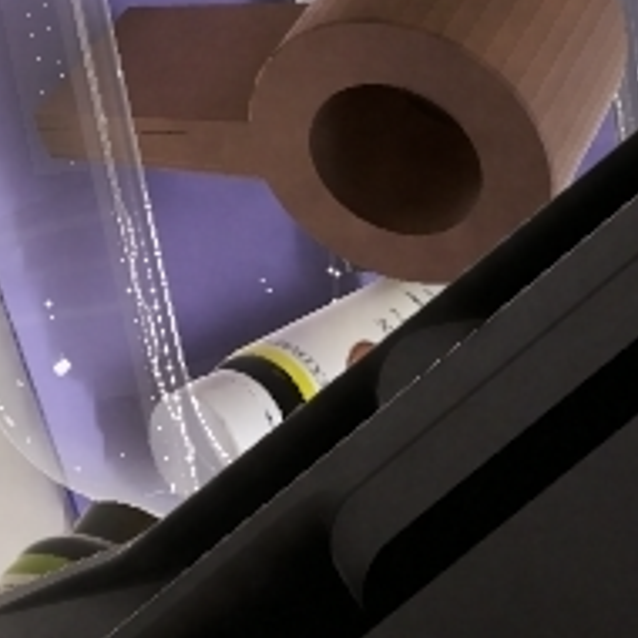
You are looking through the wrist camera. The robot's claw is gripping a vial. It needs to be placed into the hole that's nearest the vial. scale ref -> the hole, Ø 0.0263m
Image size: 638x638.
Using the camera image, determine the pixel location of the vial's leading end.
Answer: (145, 547)
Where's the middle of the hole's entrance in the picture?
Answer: (393, 162)
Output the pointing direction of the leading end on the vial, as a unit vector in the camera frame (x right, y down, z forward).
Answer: [0.48, -0.72, 0.50]
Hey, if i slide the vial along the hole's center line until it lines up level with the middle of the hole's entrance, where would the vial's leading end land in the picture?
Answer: (399, 152)
